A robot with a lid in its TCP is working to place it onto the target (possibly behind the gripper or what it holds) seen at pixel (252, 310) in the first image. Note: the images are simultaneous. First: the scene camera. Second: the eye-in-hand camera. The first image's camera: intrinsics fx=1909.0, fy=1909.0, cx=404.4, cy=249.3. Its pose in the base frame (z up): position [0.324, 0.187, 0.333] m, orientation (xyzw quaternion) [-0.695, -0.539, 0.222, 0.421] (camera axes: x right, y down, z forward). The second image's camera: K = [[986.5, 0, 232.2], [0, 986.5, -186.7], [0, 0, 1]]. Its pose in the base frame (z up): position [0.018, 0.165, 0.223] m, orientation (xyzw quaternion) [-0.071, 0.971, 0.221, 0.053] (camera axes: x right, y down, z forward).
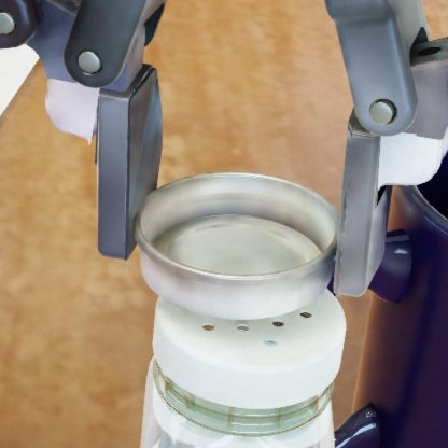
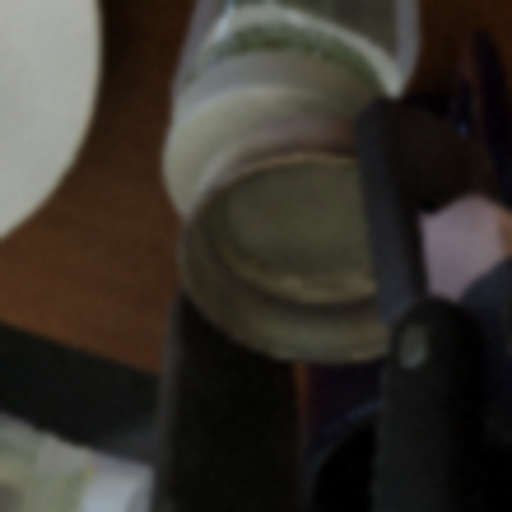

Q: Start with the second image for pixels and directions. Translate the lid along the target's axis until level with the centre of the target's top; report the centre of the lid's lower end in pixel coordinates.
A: [320, 182]
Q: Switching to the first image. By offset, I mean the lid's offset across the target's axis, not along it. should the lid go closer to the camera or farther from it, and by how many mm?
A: closer to the camera, 6 mm
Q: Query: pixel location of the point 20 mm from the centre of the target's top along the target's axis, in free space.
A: [261, 232]
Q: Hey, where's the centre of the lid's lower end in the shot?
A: [236, 267]
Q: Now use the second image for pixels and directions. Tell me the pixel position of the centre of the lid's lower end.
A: [318, 211]
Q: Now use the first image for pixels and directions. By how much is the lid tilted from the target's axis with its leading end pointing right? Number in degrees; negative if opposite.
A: 3
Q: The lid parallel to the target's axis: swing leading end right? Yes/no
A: No
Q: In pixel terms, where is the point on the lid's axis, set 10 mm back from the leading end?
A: [238, 227]
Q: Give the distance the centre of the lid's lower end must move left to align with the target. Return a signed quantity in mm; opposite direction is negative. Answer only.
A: -4
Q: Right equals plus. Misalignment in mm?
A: -4 mm
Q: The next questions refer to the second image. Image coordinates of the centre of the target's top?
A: [277, 183]
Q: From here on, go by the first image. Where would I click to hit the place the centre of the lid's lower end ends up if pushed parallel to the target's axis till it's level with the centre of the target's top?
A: [233, 291]
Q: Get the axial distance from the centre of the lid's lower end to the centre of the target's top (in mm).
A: 6
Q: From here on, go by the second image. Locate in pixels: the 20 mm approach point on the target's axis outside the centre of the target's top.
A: [264, 281]
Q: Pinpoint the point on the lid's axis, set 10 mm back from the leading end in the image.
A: [318, 259]
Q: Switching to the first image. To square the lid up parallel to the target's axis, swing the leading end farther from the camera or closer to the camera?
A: Farther
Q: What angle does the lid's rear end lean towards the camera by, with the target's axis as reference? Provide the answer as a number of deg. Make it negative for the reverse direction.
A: -2
